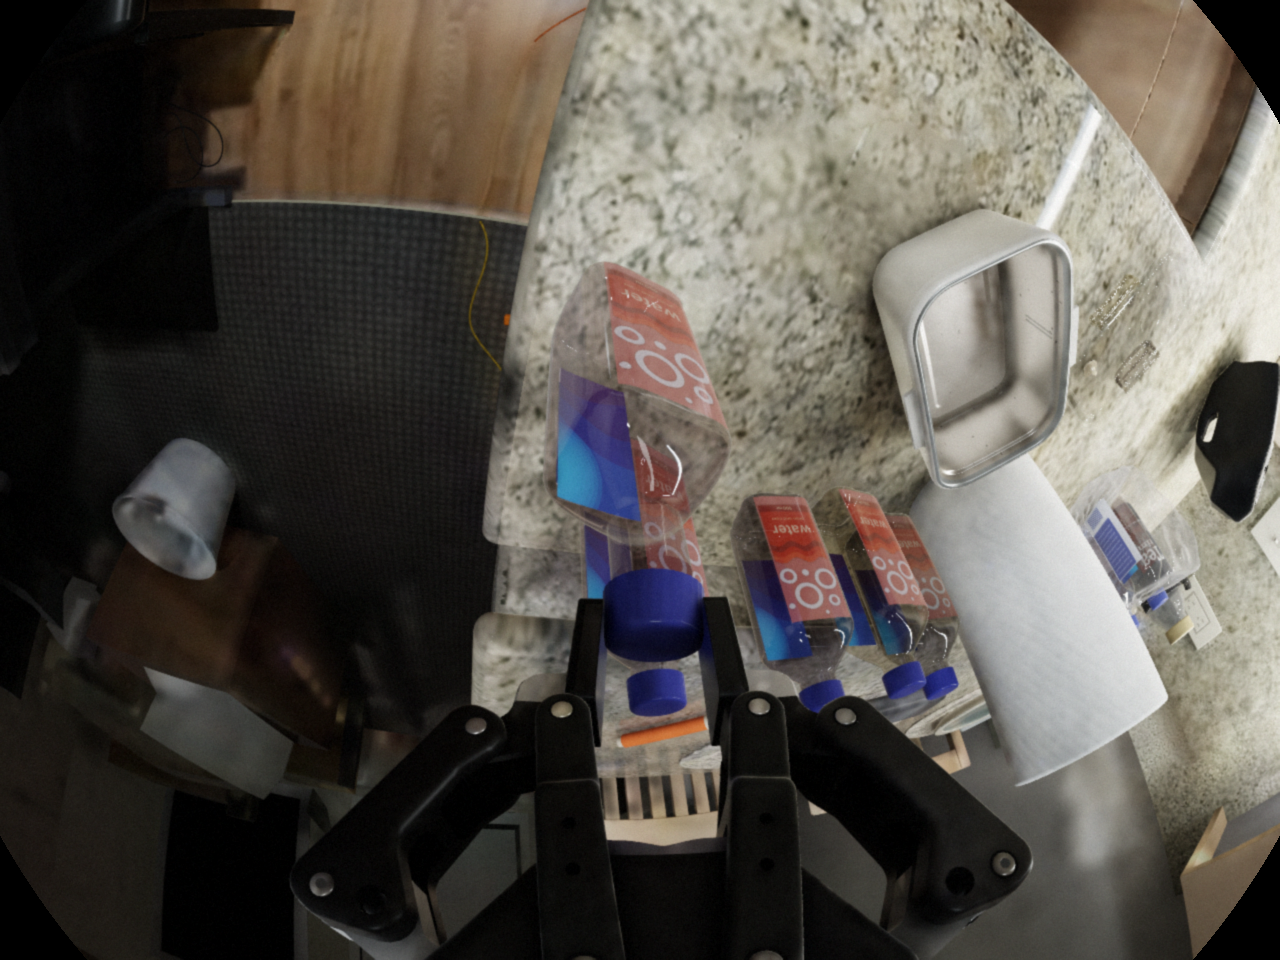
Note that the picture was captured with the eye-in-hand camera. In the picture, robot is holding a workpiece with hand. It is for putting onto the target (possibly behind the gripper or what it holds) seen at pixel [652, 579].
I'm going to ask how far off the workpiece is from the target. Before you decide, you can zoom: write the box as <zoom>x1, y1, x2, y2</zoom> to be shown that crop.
<zoom>540, 500, 710, 670</zoom>
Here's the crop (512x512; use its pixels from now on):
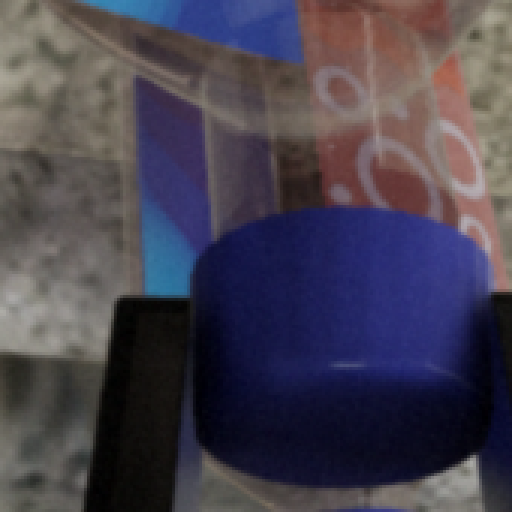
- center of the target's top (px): [338, 239]
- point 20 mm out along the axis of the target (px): [362, 411]
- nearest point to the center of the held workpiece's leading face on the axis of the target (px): [344, 286]
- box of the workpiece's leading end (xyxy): [189, 206, 494, 354]
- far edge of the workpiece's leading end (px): [352, 354]
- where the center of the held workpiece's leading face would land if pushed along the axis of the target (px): [336, 239]
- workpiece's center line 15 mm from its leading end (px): [344, 421]
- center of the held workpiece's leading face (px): [342, 286]
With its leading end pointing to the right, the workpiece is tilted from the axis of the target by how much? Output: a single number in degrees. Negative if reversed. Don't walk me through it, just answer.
6
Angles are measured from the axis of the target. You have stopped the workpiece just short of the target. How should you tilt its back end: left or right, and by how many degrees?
Right, 6°
